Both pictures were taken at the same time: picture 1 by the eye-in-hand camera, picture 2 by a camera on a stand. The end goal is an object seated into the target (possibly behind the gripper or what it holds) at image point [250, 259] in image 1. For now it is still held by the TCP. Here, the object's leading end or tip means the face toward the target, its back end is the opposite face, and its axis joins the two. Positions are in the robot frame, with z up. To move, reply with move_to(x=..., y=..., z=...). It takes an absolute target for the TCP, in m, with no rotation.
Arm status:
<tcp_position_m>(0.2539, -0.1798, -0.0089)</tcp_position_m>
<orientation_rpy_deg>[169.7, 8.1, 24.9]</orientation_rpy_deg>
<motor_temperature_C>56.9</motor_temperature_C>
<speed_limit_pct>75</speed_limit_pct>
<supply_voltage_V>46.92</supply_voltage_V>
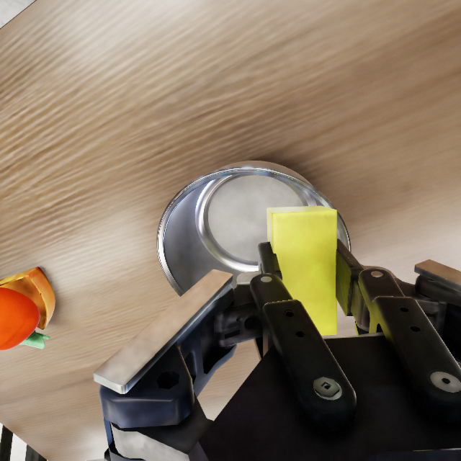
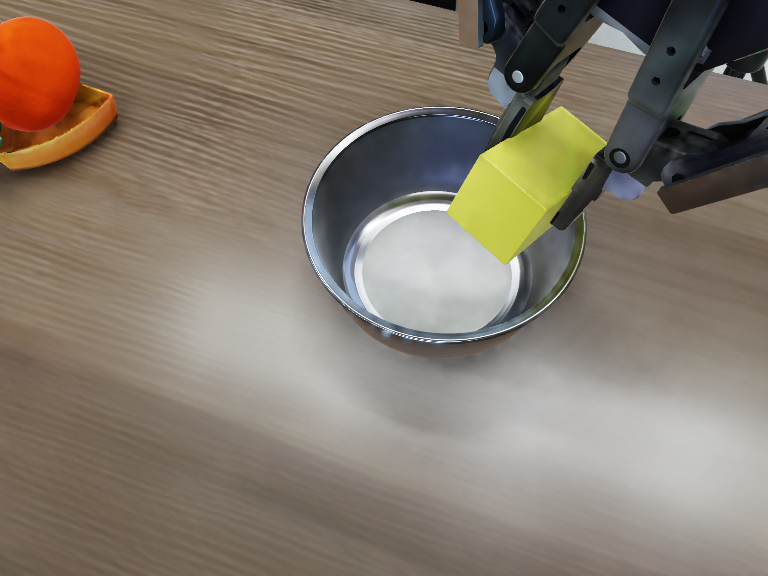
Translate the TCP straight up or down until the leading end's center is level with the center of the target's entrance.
move_to(x=0.2539, y=-0.1798, z=-0.0244)
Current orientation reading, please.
[169.7, 8.1, 24.9]
